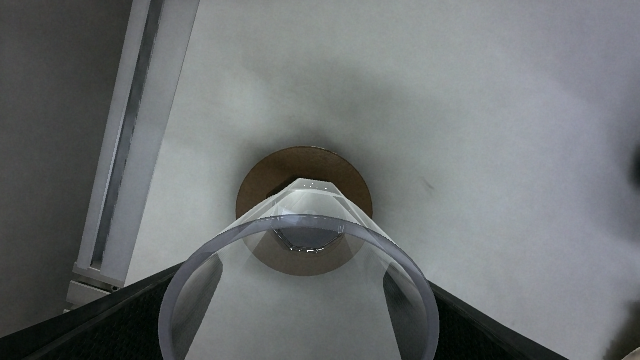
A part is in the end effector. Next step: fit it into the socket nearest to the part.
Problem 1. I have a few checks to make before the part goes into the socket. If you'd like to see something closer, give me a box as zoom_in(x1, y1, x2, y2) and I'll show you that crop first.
zoom_in(180, 60, 480, 360)
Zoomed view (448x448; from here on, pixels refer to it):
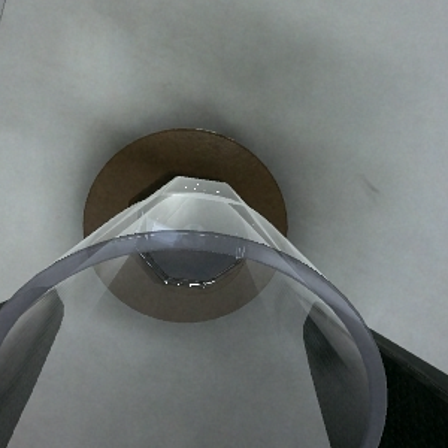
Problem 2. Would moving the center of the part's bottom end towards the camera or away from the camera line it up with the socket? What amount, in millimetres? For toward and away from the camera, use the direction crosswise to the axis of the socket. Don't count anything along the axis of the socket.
Away, 0.8 mm
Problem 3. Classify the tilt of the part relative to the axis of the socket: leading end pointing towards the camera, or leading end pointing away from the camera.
Towards
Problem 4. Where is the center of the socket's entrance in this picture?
[186, 232]
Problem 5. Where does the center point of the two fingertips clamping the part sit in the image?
[190, 289]
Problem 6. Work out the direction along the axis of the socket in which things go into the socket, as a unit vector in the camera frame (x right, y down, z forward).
[-0.02, -0.19, 0.98]
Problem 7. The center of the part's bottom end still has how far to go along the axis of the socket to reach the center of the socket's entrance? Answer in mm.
3.3 mm
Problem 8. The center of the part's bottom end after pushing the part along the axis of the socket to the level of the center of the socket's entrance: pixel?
[194, 231]
